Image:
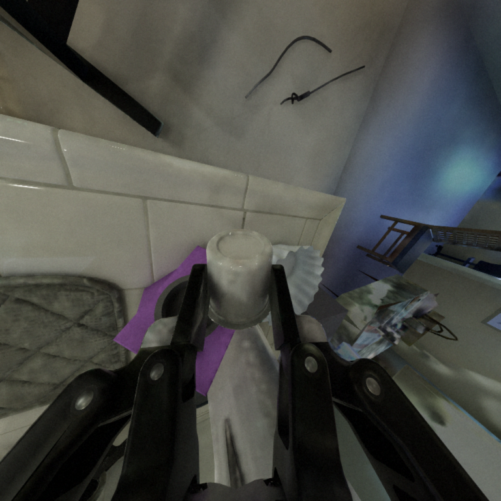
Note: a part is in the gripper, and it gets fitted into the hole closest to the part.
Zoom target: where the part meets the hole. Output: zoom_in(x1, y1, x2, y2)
zoom_in(130, 160, 350, 380)
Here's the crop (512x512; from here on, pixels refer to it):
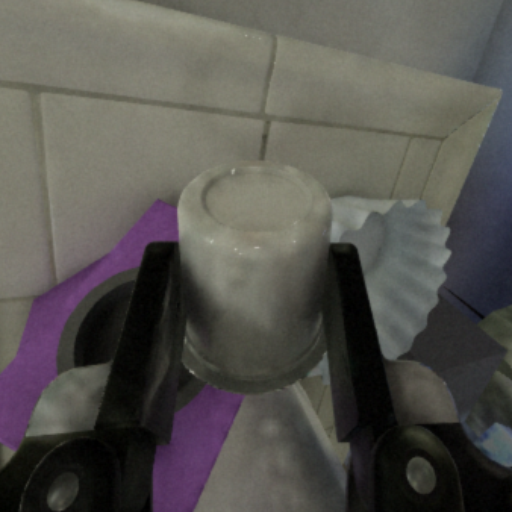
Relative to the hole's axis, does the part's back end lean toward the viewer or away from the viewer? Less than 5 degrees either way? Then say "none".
Away
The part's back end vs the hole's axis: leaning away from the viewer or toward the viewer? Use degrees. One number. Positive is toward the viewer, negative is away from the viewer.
-15.8
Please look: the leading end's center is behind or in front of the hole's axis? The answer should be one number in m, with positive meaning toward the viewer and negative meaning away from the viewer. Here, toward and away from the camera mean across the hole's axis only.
0.0145
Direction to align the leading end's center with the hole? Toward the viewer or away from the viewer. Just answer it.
Away
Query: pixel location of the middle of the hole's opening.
(145, 335)
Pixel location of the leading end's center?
(253, 312)
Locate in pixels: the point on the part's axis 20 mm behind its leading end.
(255, 268)
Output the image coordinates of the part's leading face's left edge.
(170, 333)
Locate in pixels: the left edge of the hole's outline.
(73, 353)
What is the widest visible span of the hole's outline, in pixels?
146 px
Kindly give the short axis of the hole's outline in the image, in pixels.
121 px
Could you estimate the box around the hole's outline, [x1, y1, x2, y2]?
[73, 276, 210, 408]
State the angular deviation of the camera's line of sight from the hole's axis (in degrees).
19.8 degrees
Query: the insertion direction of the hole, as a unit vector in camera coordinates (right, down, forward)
[-0.15, 0.59, 0.79]
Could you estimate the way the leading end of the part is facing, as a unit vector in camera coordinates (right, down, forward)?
[-0.07, 0.78, 0.62]
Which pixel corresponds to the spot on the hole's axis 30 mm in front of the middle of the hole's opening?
(129, 307)
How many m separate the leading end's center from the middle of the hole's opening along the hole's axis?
0.0389 m
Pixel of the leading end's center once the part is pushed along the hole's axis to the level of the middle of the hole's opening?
(245, 346)
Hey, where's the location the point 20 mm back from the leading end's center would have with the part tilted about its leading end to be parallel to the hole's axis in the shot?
(260, 285)
